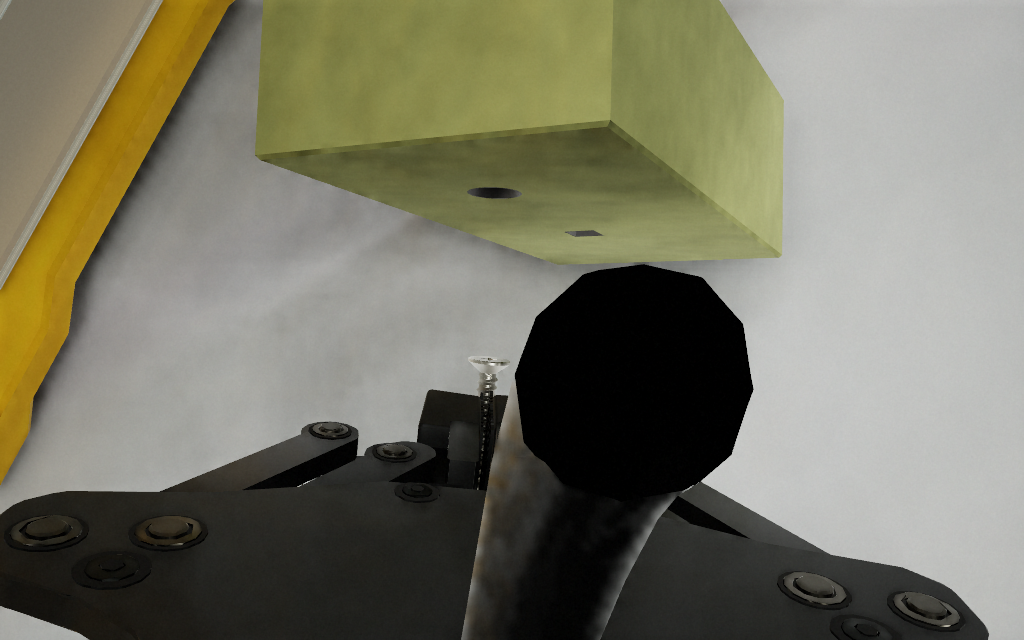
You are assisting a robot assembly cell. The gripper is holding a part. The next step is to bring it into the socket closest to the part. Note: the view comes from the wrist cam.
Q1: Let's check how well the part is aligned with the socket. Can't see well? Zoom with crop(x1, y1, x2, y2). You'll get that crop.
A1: crop(300, 120, 630, 450)
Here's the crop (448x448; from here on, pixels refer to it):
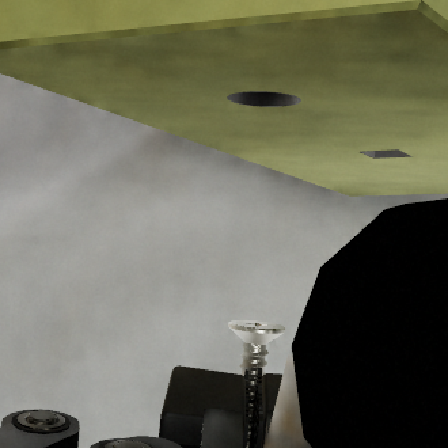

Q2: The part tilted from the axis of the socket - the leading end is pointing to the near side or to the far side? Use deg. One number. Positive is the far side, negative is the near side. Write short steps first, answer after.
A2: If it were straight, the part would be seen about 88° from end-on
It's seen about 97° from end-on
Its rear end leans 97 - 88 = 9° to the far side, so its leading end points to the near side
Answer: -9

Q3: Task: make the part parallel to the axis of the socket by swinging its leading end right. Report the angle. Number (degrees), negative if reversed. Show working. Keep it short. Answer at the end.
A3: Leading end at [257, 324]
10 mm back along its center line: [248, 409]
If it were straight, that would be at [254, 410]
The difference has a component of 5.6 px left
At about 8.6 px/mm, that's 5.6 / 8.6 = 0.7 mm
Its rear end leans asin(0.7 / 10) = 4° that way, so its leading end points right
Answer: -4

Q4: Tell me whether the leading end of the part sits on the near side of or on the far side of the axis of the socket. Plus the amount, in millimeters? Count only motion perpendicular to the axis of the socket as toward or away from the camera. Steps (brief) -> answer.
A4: Leading end at [257, 324], socket at [264, 99]
Gap along the axis ≈ 26.1 mm
Pushed straight in, it lands at [264, 103]
Its miss has a component of 3.8 px to the far side
Scale that way ≈ 1.77 px/mm
Offset = 3.8 / 1.77 = 2.1 mm
Answer: 2.1 mm to the far side
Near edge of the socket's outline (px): [264, 91]
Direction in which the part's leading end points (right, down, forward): [0.10, -0.99, -0.09]
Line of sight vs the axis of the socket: 78°
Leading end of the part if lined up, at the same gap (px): [256, 323]
